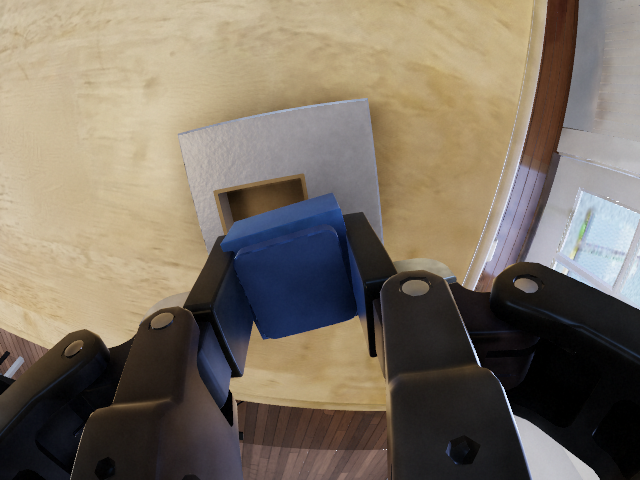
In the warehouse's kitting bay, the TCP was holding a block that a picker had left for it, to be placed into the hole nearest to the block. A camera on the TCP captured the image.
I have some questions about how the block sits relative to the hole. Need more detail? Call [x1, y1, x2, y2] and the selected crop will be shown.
[170, 90, 460, 380]
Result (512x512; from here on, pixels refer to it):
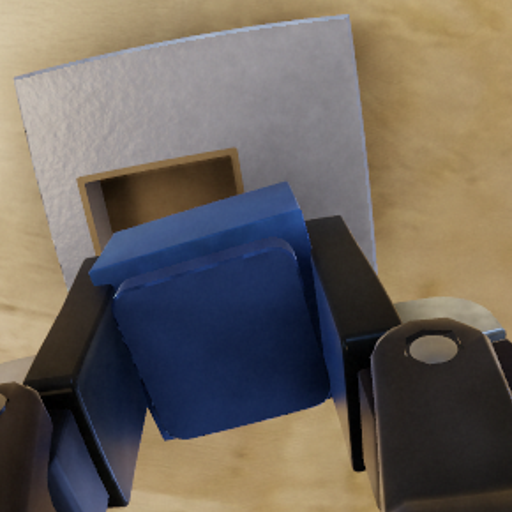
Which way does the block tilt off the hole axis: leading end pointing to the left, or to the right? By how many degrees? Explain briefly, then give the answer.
Leading end at [225, 288]
20 mm back along its center line: [225, 340]
If it were straight, that would be at [227, 342]
The difference has a component of 3.0 px to the left
At about 6.76 px/mm, that's 3.0 / 6.76 = 0.4 mm
Its tail end leans asin(0.4 / 20) = 1° that way, so its leading end points to the right
Final answer: right, 1°
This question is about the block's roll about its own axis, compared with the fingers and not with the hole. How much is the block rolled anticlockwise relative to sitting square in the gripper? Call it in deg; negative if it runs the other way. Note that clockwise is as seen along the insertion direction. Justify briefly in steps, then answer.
Across its leading end, its midline runs from [144, 311] to [310, 263]
Square in the fingers, that would run from [140, 302] to [312, 273]
So it's rolled about 7° anticlockwise
Final answer: 7
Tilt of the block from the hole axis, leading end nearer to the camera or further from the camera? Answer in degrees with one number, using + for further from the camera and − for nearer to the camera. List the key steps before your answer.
If it were straight, the block would be seen about 24° from end-on
It's seen about 23° from end-on
Its tail end leans 24 - 23 = 1° nearer to the camera, so its leading end points further from the camera
Final answer: 1
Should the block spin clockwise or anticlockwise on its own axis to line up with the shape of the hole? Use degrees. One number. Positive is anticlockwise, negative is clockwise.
-7
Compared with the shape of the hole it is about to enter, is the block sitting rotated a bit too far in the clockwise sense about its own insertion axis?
No
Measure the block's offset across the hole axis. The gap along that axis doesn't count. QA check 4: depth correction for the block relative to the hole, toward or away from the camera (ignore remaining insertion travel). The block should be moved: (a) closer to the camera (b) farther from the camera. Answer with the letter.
b
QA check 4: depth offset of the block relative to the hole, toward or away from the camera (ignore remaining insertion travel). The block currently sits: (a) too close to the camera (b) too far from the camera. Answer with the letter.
a
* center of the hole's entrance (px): [171, 239]
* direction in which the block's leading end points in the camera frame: [-0.06, -0.35, 0.94]
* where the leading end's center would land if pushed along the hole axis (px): [224, 237]
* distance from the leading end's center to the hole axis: 12.1 mm
